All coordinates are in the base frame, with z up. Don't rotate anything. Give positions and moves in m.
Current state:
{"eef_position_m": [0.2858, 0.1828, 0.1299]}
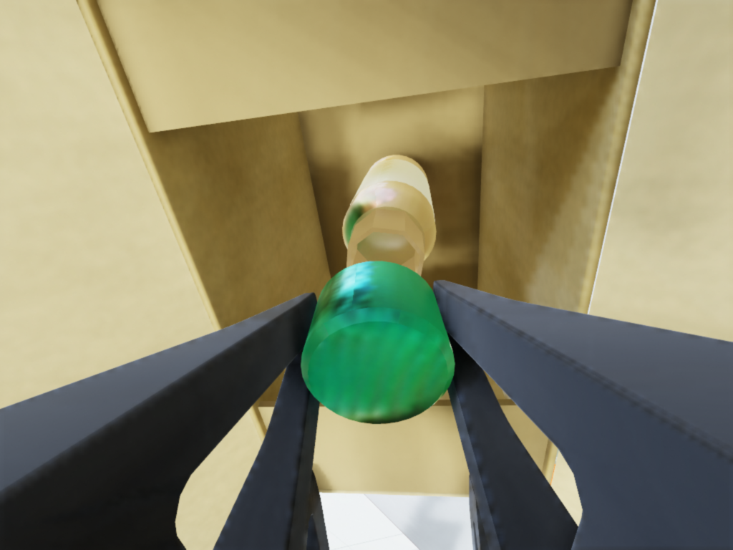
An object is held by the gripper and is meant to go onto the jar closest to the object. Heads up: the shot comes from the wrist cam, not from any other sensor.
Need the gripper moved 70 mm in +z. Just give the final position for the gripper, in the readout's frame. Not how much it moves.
[0.2858, 0.1828, 0.1999]
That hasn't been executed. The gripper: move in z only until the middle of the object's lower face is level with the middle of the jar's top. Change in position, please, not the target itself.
[0.0000, 0.0000, -0.0258]
